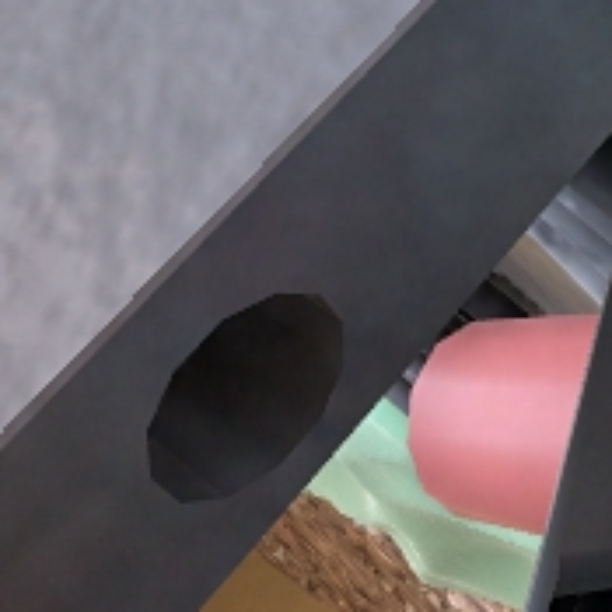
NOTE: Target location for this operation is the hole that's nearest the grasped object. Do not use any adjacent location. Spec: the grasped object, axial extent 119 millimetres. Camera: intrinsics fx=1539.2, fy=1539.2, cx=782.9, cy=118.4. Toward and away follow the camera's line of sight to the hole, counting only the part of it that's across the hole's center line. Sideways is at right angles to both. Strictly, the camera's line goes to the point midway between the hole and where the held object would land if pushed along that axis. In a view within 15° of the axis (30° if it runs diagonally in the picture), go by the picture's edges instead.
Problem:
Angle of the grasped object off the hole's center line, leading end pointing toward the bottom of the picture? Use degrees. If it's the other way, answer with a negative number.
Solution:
19

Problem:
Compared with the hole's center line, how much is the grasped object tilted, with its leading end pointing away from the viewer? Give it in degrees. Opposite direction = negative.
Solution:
22
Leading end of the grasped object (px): [461, 417]
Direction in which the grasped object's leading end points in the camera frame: [-0.81, 0.07, 0.58]
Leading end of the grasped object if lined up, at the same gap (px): [392, 503]
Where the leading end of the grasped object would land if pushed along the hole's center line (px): [319, 319]
